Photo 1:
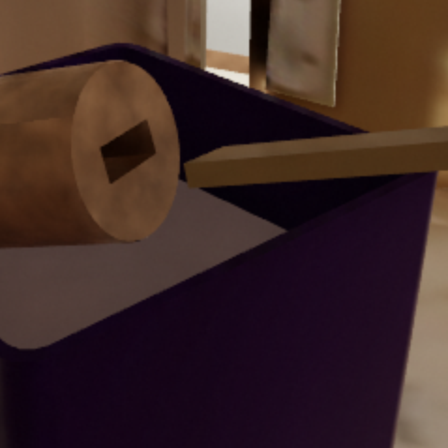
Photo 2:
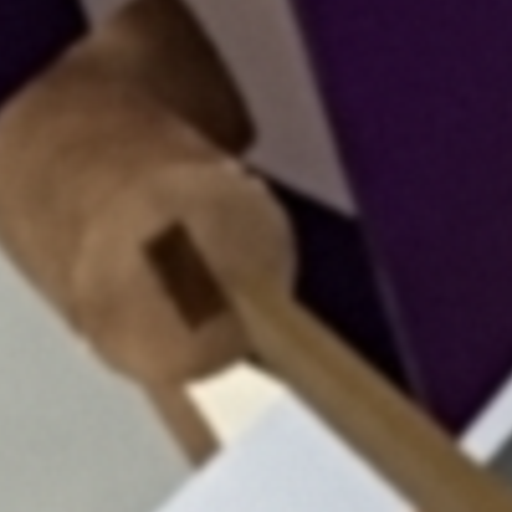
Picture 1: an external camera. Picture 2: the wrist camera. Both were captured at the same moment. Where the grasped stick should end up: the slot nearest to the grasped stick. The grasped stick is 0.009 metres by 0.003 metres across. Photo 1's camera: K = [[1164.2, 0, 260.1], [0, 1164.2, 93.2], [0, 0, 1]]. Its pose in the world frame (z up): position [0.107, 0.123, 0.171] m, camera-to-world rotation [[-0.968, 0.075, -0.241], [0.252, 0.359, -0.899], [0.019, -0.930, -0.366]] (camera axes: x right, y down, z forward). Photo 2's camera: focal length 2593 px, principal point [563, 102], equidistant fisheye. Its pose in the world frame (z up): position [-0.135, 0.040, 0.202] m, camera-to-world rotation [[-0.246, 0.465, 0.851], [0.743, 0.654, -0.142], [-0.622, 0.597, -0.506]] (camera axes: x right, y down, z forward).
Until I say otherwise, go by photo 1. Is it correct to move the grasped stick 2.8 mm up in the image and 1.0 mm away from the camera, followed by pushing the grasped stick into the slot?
No. Twist the grasped stick 7.8 deg counterclockwise, as seen from its tail end. Then make that move, and slide it straight in.

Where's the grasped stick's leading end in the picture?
[206, 166]

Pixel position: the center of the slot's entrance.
[129, 150]

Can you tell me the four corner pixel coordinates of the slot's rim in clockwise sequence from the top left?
[99, 147], [146, 118], [156, 153], [110, 184]

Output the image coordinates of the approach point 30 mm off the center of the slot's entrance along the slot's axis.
[344, 131]

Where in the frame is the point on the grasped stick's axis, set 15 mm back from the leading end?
[317, 157]

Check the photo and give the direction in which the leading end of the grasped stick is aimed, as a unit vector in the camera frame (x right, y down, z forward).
[-0.85, 0.10, 0.51]

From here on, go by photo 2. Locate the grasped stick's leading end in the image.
[259, 318]

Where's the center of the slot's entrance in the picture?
[185, 276]

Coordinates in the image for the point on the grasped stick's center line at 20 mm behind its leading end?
[346, 397]

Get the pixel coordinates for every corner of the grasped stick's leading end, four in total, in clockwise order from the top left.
[229, 284], [258, 269], [289, 351], [261, 366]

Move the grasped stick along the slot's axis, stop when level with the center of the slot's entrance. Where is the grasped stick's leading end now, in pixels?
[214, 277]

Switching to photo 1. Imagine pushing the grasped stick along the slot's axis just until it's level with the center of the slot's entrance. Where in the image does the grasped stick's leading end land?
[125, 173]

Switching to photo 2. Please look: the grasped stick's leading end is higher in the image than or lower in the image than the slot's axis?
Lower

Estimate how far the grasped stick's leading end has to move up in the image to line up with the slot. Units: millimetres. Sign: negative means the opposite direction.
0.6
